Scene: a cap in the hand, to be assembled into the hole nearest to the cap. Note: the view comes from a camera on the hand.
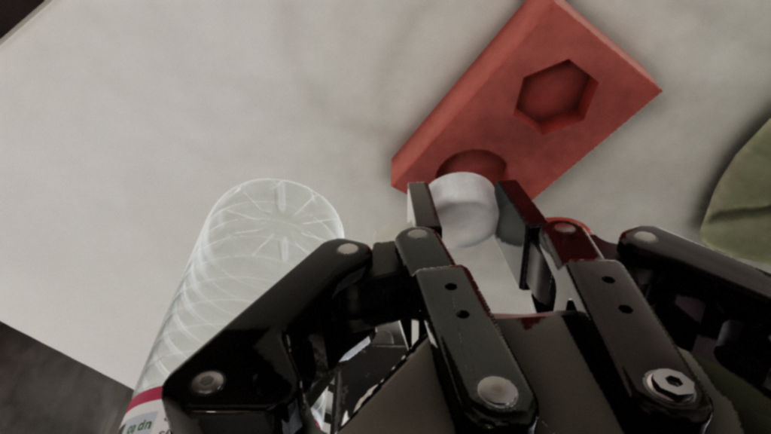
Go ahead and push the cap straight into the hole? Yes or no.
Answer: No. Swing the cap's rear end 4 degrees to the near side, pivoting on its leading end. Move the cap 6 mm right and 4 mm to the far side. Then guide it straight in.
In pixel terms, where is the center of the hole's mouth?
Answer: (471, 179)
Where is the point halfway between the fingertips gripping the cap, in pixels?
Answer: (459, 205)
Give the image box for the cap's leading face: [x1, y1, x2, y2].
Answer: [420, 172, 495, 224]
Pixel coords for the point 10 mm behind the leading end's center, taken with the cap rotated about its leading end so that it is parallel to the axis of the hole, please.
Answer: (460, 218)
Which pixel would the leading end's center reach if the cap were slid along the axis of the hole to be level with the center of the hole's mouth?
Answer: (454, 173)
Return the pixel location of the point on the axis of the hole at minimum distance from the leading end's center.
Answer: (476, 205)
